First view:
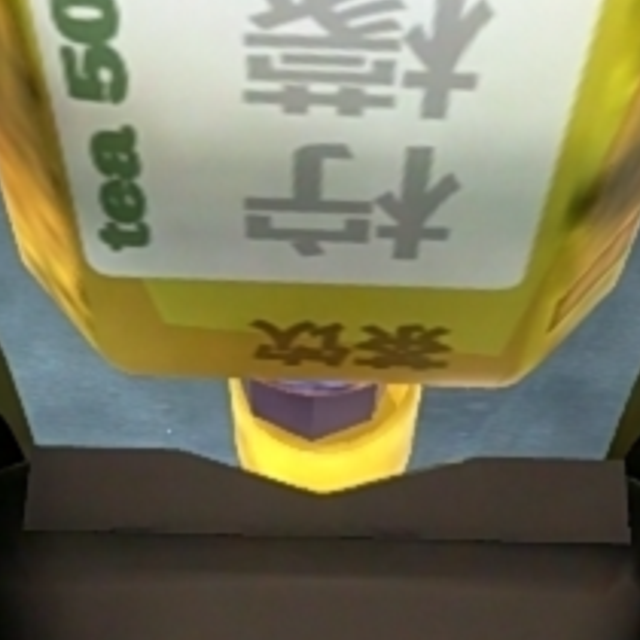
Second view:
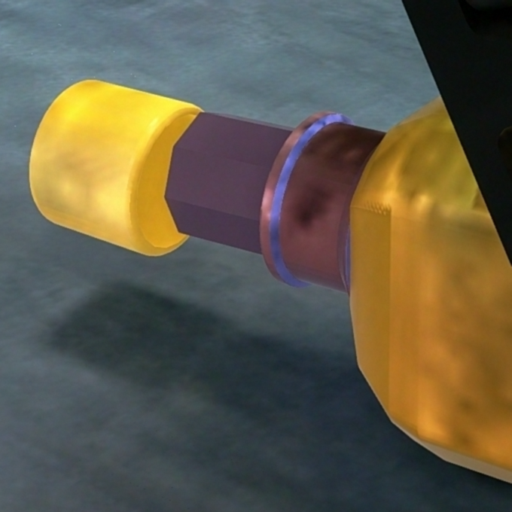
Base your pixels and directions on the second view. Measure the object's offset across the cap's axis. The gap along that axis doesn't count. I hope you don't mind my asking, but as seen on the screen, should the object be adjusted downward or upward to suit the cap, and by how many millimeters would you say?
Downward, 2.9 mm
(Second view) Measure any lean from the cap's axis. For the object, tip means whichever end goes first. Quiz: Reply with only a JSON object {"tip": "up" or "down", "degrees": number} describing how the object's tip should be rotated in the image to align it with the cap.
{"tip": "up", "degrees": 1.6}
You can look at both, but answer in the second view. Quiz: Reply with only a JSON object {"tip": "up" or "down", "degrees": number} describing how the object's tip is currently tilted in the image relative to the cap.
{"tip": "down", "degrees": 1.6}
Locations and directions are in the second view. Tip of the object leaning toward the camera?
No
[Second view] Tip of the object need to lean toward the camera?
Yes
